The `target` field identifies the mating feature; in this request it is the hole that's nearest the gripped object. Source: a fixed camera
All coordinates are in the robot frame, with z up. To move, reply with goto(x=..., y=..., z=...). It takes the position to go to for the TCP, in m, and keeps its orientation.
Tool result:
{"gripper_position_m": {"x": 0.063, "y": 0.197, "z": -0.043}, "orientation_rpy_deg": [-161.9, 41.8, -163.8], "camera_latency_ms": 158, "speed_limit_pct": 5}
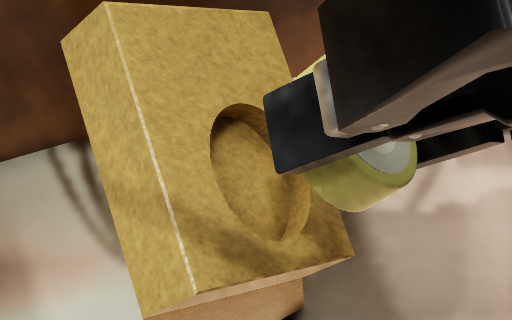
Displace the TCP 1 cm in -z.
goto(x=0.063, y=0.197, z=-0.053)
